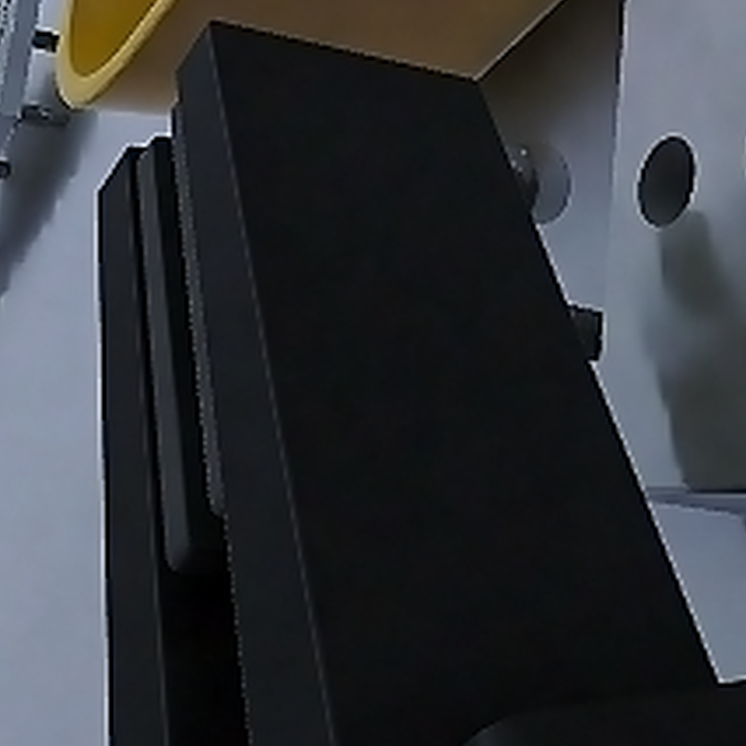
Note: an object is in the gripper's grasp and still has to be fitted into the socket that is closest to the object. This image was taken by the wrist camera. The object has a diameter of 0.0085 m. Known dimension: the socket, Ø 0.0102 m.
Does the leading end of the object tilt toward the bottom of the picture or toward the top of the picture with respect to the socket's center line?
Up
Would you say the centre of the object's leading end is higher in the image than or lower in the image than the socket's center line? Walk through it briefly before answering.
Leading end at [544, 183], socket at [666, 181]
Gap along the axis ≈ 15.3 mm
Pushed straight in, it lands at [653, 214]
Its miss has a component of 35.5 px toward the bottom of the picture
Scale that way ≈ 9.04 px/mm
Offset = 35.5 / 9.04 = 3.9 mm
Answer: Lower
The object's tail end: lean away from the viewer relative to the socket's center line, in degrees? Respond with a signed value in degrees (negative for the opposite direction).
-15
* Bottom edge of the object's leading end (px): [538, 223]
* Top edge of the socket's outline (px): [677, 136]
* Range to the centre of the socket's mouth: 14.6 cm
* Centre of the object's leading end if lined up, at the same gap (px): [557, 148]
